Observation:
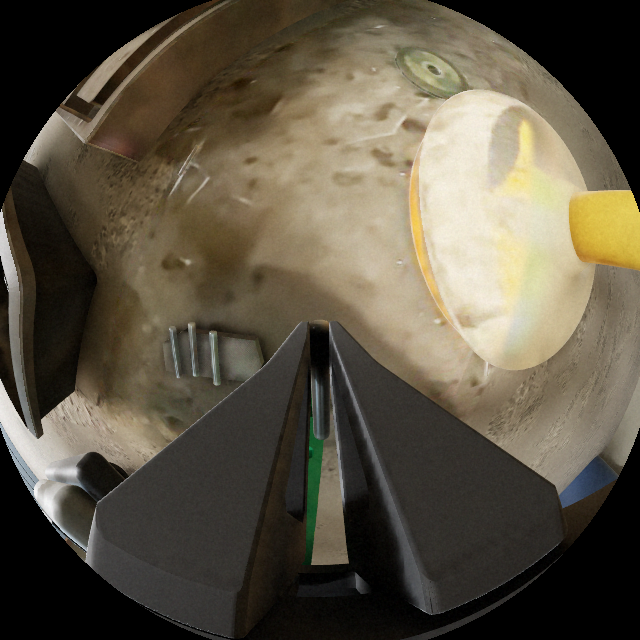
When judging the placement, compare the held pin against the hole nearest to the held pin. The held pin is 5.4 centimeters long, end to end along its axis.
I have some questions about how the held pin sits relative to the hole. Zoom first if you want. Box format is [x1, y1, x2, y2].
[240, 390, 380, 530]
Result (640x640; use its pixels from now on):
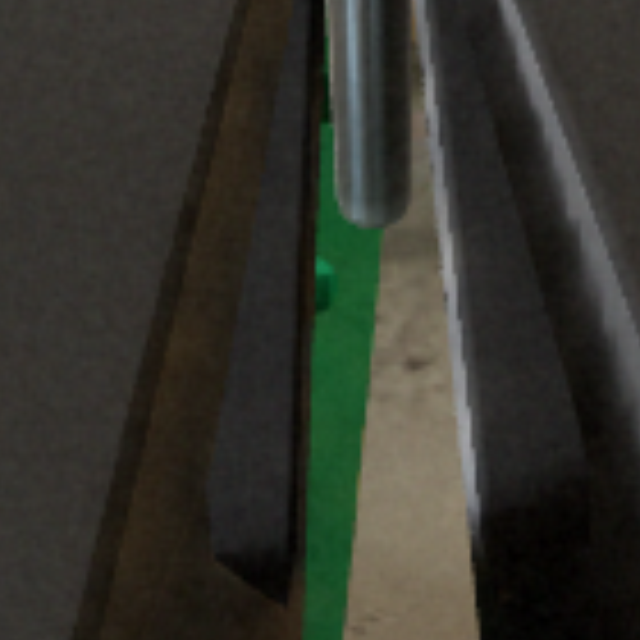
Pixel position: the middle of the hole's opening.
(290, 283)
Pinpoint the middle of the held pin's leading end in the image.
(374, 210)
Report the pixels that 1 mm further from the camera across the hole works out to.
6.1
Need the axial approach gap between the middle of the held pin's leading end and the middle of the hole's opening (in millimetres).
21.0 mm
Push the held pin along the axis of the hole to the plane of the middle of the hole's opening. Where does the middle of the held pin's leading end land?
(357, 338)
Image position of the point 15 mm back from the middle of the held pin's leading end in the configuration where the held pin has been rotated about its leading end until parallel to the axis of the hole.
(389, 95)
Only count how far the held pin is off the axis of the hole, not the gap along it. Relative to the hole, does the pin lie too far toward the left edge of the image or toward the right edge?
It lies too far toward the right edge.
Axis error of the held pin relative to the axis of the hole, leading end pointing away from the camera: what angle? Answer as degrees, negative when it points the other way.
+1
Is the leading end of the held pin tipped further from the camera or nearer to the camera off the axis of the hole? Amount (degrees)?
Further, 1 degree
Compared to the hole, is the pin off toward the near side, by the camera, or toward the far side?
Toward the near side, 7.6 mm.
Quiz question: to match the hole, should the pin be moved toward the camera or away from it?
Away from it
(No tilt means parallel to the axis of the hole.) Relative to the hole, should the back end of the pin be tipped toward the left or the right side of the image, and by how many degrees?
Toward the right side, 6 degrees
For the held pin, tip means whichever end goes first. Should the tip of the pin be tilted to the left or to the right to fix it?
The tip should be tilted to the left.
